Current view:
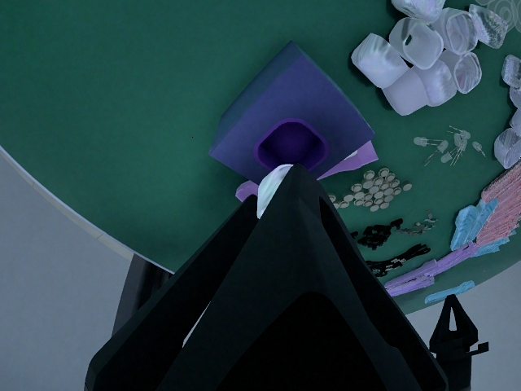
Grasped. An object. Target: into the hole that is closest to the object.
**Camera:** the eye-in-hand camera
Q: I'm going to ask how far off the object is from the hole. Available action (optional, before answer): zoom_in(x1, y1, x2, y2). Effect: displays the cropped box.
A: zoom_in(230, 70, 390, 230)
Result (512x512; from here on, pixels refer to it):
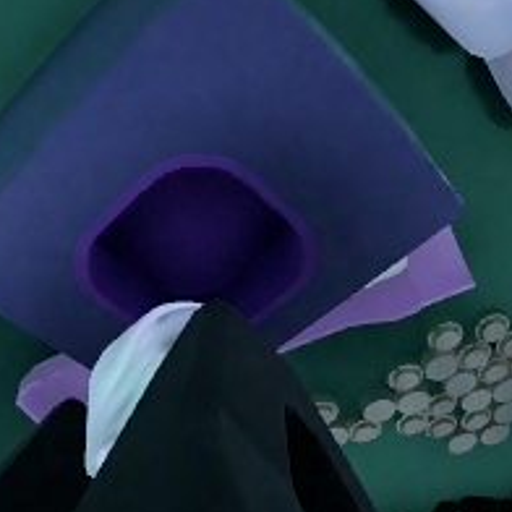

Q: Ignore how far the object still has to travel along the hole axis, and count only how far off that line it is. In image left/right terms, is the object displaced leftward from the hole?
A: Yes

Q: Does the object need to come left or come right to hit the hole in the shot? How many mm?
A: Right, 3 mm

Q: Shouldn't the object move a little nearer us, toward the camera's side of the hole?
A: Yes

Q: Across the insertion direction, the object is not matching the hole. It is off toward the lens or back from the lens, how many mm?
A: Back from the lens, 10 mm.
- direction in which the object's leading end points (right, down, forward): [0.01, -0.73, 0.68]
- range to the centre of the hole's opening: 8.7 cm
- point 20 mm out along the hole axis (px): [212, 381]
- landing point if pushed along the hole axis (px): [177, 327]
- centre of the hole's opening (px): [196, 262]
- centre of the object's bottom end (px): [179, 357]

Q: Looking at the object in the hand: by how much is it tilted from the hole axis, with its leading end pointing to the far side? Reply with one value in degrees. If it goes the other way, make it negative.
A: 0

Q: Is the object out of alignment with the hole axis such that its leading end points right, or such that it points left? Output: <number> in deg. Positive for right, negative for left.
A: 0
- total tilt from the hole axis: 0°
